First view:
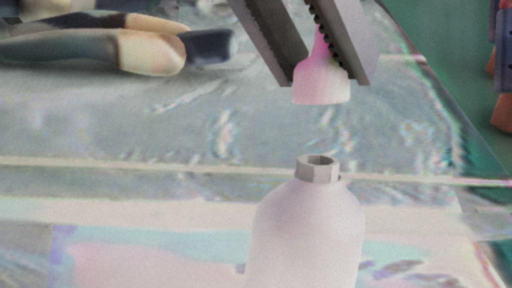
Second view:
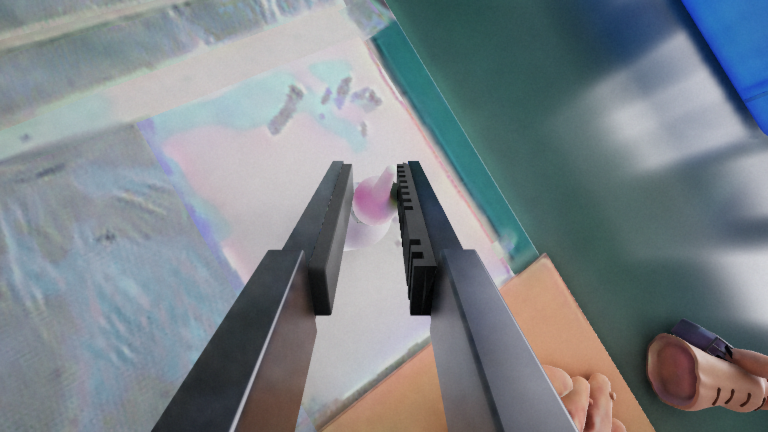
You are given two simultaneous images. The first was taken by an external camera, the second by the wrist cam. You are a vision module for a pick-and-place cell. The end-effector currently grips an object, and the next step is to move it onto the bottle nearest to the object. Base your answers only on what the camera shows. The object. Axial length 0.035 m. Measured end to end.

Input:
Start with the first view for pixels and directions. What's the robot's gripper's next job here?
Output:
Tilt the object's top 2° right and 5° to the near side, pivoting on its lower end. Move the object 0.8 mm right and 2.1 mm to the far side. Then push it straight on.
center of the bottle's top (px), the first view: (317, 160)
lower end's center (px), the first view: (320, 102)
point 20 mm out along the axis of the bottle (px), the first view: (323, 94)
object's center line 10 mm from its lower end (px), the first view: (321, 68)
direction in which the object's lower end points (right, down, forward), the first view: [-0.03, 0.97, 0.22]
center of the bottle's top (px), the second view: (366, 207)
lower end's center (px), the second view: (374, 204)
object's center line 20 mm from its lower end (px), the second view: (381, 187)
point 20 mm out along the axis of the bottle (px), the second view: (375, 197)
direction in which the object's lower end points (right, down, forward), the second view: [-0.14, 0.22, 0.96]
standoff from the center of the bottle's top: 18.1 mm
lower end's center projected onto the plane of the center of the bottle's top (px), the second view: (366, 213)
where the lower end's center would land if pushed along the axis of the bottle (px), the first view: (314, 162)
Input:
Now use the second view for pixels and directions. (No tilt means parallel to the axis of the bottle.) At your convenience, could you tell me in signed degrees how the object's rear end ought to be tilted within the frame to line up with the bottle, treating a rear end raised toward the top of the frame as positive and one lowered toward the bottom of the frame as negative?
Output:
-3°
